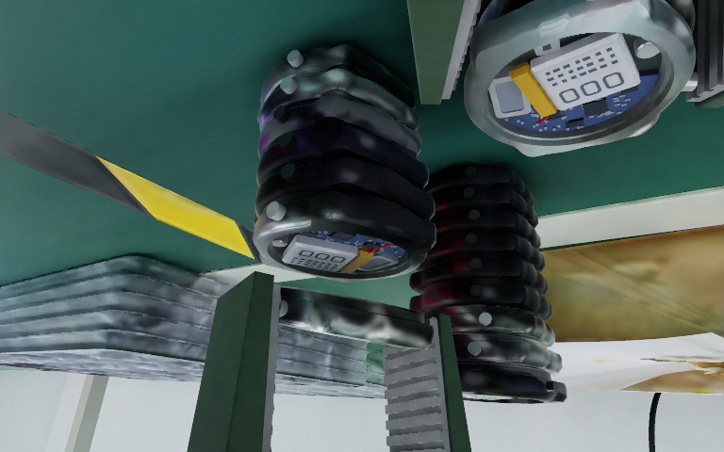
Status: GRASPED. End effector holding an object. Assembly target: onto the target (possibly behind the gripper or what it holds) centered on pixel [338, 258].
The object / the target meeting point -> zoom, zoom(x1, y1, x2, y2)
zoom(170, 150, 470, 450)
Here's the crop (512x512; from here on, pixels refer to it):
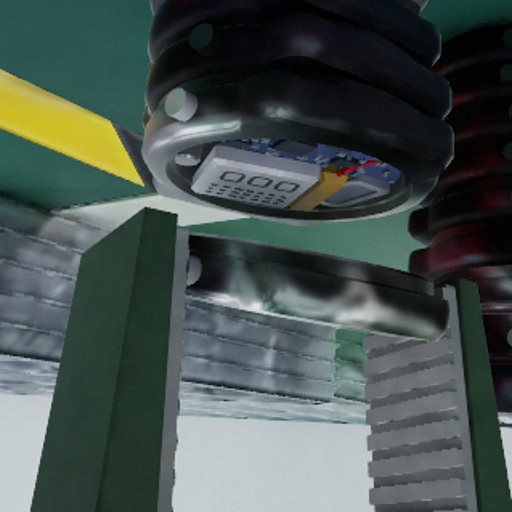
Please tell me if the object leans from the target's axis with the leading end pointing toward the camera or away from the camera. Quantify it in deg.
Toward, 11°
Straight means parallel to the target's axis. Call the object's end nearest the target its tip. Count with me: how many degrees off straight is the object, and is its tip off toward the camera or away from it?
11 degrees, toward the camera.
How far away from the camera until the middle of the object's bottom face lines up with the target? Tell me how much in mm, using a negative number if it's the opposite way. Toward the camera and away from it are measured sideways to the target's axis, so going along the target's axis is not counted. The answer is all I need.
-10.9
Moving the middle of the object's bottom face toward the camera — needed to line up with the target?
Yes
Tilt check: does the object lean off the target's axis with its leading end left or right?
Right
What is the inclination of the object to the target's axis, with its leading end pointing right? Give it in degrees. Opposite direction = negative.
6
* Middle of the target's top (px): [287, 185]
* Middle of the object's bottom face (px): [303, 256]
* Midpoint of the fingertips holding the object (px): [291, 275]
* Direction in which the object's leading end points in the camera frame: [0.18, -0.96, 0.20]
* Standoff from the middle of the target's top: 8.2 mm
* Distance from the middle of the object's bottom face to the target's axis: 11.4 mm
